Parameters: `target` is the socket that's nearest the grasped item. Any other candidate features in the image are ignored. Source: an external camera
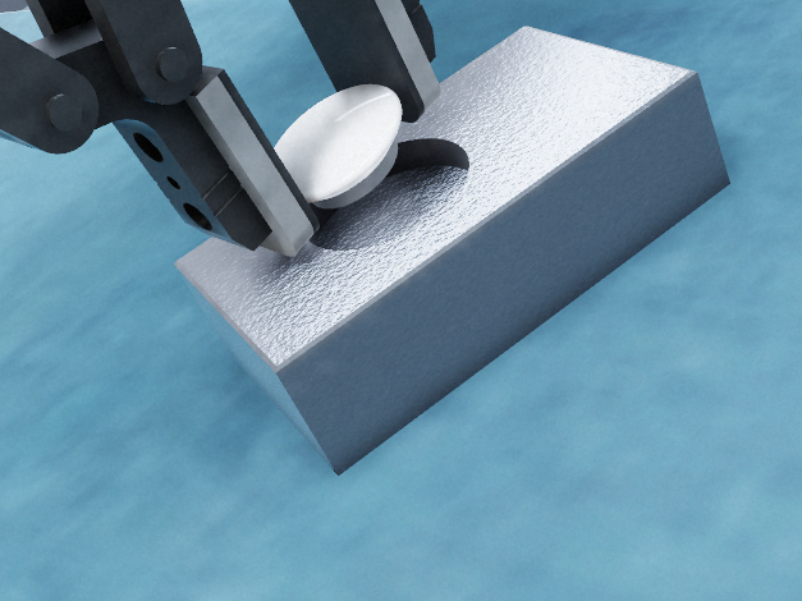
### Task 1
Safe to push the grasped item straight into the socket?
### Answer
No. Swing the grasped item's top 10° right and 5° farther from the camera, pivoting on its leading end. Shift the grasped item 3 mm right and 4 mm closer to the camera. Then guide it straight in.

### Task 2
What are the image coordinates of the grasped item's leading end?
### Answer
(352, 169)

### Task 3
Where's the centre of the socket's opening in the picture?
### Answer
(383, 191)

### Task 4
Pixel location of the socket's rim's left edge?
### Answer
(302, 231)

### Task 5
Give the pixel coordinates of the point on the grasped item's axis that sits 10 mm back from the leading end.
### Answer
(323, 131)

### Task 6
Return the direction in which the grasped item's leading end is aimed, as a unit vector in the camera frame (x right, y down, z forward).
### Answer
[0.54, 0.64, 0.55]

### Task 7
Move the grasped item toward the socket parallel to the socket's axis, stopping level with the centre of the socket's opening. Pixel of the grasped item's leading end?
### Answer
(363, 190)
